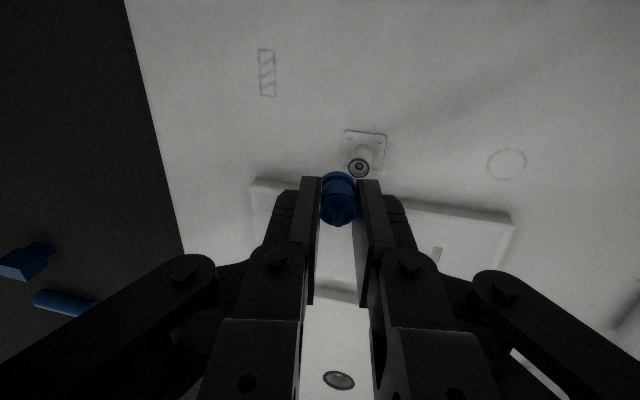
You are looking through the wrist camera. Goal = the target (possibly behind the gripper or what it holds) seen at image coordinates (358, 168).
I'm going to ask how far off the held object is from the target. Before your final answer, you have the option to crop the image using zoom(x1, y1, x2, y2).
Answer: zoom(300, 130, 410, 240)
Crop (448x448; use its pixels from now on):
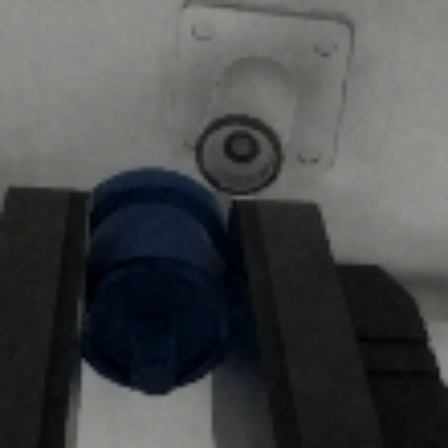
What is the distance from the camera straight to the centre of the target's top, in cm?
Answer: 12.8 cm
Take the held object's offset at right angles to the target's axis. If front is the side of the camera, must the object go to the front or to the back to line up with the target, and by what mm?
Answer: To the front, 5.4 mm.
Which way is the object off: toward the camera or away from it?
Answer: Away from the camera, 5.4 mm.
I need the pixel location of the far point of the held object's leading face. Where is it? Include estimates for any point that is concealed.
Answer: (130, 301)
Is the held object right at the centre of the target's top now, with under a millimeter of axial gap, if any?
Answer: no
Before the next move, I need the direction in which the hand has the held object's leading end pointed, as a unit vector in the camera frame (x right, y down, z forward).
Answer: [0.04, -0.52, 0.85]
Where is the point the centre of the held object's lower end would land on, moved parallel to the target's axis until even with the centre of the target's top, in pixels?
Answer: (167, 188)
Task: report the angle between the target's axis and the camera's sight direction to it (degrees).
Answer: 27°
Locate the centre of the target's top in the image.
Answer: (238, 157)
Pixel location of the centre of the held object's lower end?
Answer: (149, 236)
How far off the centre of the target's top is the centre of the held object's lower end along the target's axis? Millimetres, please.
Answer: 9.7 mm
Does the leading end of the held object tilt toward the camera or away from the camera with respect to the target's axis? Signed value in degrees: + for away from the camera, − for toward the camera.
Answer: +3
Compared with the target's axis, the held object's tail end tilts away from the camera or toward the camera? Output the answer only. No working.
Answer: toward
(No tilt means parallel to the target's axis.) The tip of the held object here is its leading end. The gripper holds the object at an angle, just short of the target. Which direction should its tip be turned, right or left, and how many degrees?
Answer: Right, 10 degrees
